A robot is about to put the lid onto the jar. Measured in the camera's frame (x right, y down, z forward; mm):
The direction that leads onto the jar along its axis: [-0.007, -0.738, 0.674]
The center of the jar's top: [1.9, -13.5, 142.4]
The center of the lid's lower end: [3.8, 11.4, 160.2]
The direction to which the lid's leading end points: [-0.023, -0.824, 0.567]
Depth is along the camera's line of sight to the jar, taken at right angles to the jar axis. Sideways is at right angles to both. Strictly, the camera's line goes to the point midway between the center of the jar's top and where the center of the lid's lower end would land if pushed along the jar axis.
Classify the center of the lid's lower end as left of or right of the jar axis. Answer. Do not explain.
right
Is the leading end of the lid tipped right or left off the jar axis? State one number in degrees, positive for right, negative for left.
-0.7
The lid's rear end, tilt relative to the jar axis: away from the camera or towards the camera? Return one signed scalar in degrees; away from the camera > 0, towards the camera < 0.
7.9
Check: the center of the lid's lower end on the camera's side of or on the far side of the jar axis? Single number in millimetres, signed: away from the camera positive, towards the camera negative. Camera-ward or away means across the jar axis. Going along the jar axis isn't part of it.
29.9
